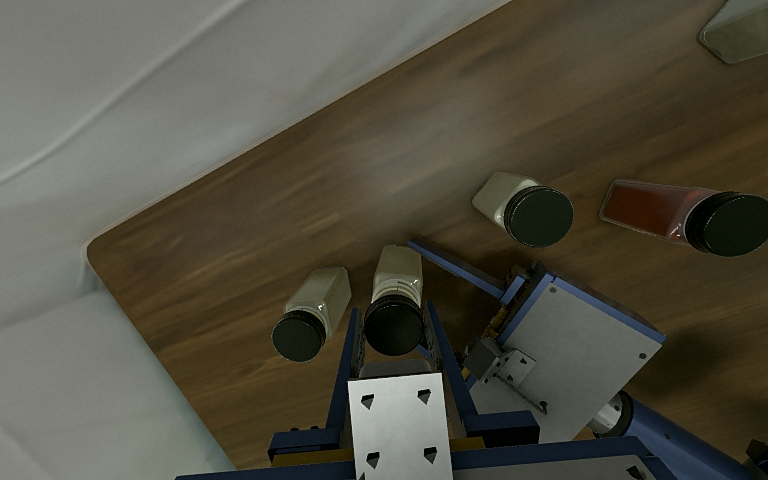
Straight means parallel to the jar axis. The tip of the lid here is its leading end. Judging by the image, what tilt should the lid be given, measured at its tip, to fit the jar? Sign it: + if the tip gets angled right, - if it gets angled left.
7°
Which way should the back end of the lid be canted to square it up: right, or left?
It should be canted left.
